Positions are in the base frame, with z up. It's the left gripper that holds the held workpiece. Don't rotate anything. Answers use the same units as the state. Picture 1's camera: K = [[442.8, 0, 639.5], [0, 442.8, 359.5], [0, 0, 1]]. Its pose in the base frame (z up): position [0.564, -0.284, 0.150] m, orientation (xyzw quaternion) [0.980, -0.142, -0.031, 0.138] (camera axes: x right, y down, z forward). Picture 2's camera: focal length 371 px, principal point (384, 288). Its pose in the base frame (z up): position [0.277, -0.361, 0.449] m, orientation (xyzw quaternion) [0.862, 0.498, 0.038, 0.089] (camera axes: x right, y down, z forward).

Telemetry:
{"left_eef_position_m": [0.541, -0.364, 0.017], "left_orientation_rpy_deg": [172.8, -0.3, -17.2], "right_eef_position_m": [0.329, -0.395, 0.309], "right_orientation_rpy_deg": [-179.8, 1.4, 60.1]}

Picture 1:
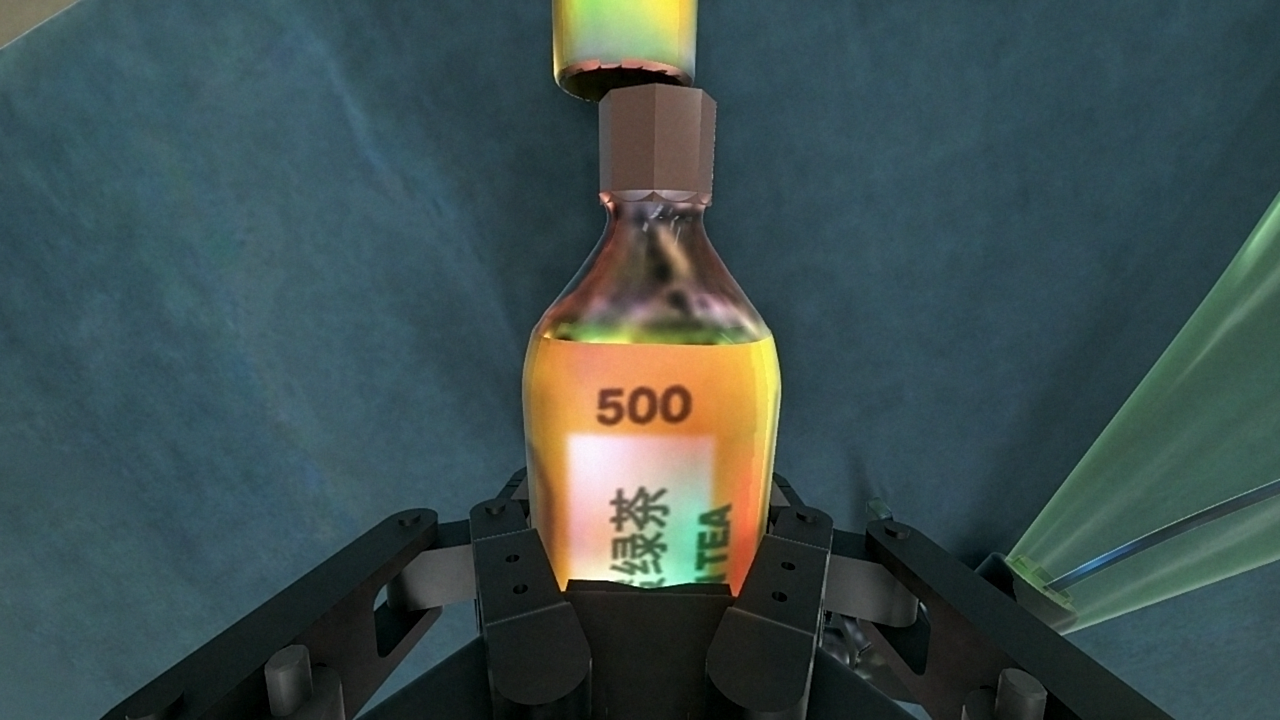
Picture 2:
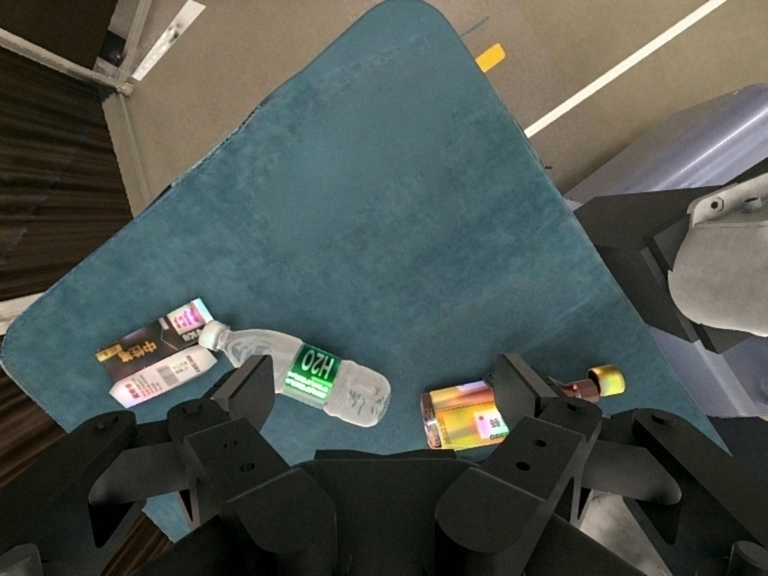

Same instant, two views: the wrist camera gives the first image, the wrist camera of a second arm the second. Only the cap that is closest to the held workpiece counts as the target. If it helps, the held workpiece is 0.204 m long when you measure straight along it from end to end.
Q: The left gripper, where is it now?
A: [0.541, -0.364, 0.017]
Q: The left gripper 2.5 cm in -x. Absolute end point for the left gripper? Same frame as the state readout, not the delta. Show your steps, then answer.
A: Now at [0.541, -0.364, 0.017]
Move by [-0.025, 0.000, 0.000]
x: 0.541 - 0.025 = 0.516
y: -0.364 + 0.000 = -0.364
z: 0.017 + 0.000 = 0.017
=> [0.516, -0.364, 0.017]
